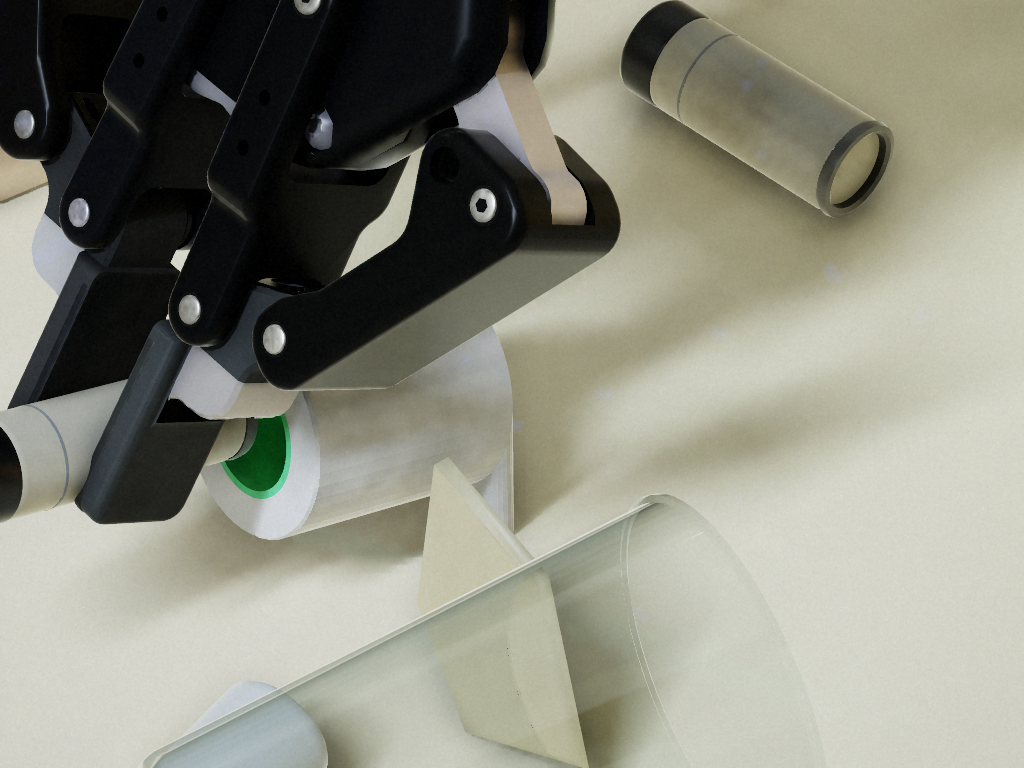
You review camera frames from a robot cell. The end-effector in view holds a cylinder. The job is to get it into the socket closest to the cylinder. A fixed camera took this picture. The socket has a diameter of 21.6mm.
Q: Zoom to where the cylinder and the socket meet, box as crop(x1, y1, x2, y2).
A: crop(0, 130, 440, 570)
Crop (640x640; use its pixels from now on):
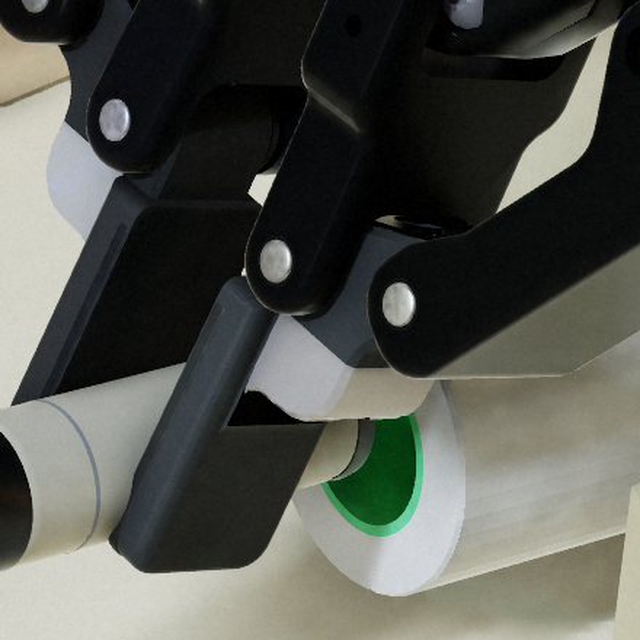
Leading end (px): [329, 403]
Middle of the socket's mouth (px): [362, 438]
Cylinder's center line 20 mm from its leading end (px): [198, 437]
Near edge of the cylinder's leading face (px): [374, 391]
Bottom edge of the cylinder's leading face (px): [348, 476]
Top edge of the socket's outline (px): [339, 352]
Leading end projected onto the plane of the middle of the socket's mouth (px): [357, 395]
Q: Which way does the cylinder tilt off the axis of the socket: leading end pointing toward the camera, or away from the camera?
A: Away
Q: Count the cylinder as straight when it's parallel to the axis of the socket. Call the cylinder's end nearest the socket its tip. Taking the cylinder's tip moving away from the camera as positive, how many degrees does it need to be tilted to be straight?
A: -4°
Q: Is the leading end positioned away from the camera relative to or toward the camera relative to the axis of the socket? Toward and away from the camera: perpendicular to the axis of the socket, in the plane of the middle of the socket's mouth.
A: Toward
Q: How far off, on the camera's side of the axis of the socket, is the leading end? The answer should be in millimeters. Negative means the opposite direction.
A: 1
